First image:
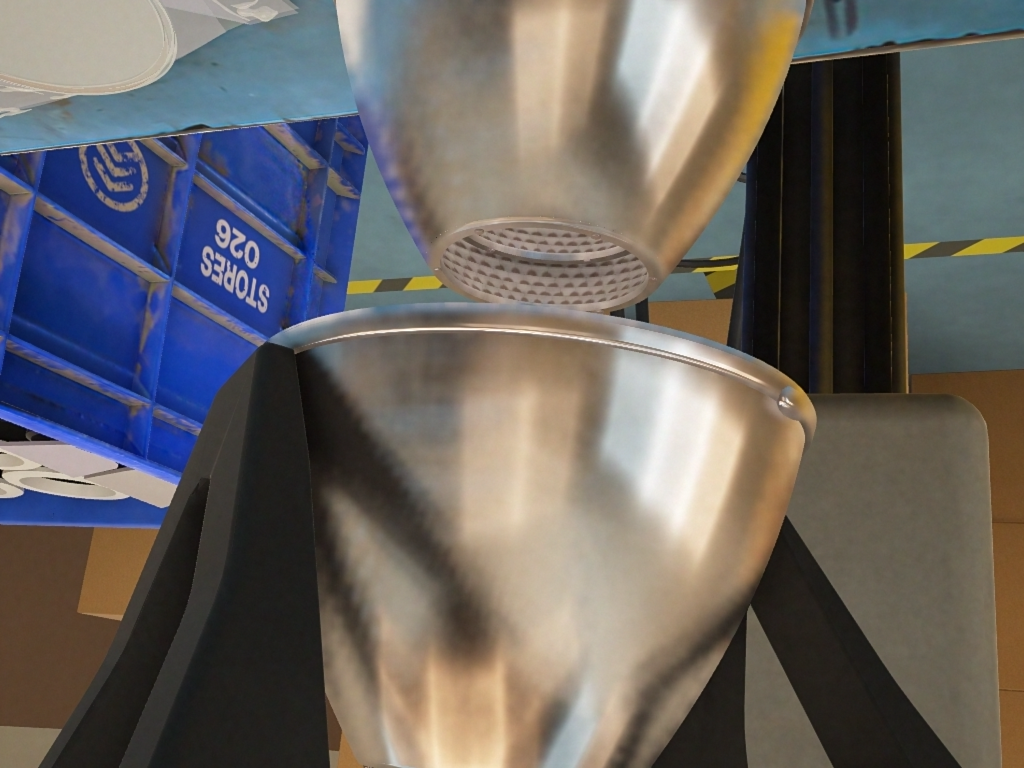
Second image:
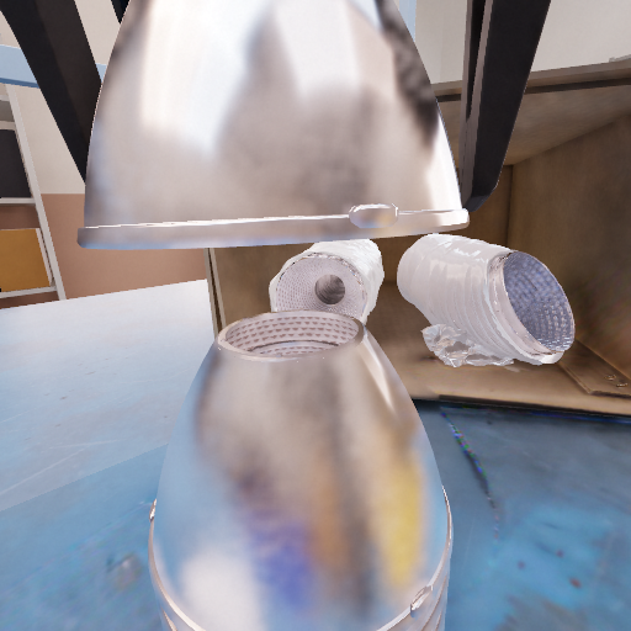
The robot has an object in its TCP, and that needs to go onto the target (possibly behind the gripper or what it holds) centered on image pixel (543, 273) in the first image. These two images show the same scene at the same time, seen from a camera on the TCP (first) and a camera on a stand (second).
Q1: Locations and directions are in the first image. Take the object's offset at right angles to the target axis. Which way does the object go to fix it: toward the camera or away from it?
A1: Away from the camera, 3 mm.
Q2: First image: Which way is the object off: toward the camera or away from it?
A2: Toward the camera, 3 mm.
